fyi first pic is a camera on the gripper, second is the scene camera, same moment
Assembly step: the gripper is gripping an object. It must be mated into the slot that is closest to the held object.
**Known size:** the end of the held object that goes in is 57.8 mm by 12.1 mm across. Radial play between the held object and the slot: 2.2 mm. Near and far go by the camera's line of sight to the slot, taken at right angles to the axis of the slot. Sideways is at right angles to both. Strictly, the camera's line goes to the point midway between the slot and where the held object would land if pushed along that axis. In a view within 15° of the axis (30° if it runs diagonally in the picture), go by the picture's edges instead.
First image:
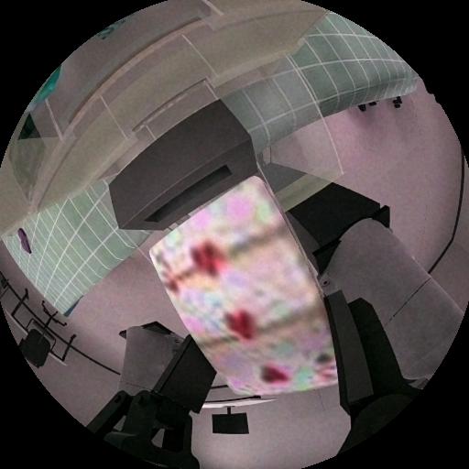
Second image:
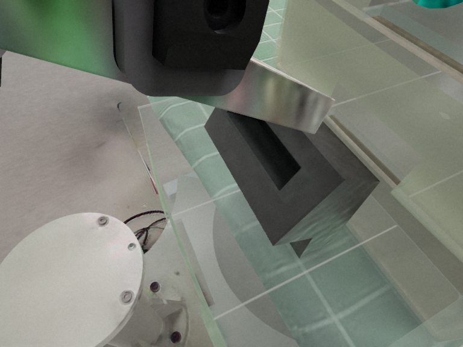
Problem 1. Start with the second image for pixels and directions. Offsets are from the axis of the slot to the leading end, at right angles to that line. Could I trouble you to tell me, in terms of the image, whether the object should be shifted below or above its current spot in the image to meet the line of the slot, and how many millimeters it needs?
Below, 22.6 mm
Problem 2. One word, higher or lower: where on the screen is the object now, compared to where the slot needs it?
higher
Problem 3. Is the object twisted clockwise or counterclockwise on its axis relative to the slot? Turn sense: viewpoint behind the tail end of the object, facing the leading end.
counterclockwise
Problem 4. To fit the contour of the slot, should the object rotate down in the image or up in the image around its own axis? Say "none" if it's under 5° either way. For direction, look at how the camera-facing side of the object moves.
down
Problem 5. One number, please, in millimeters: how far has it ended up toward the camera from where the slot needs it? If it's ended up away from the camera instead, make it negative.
+24.4 mm
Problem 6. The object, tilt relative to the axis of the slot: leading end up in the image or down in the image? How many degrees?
1° down
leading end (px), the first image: (197, 218)
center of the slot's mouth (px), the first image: (186, 196)
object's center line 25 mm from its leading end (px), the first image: (226, 276)
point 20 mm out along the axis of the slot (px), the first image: (199, 224)
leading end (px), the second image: (272, 86)
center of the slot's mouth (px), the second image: (258, 136)
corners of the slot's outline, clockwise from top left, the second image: (240, 89), (301, 167), (279, 191), (226, 112)
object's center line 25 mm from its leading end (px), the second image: (223, 65)
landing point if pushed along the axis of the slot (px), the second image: (309, 100)
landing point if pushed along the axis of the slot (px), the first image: (174, 168)
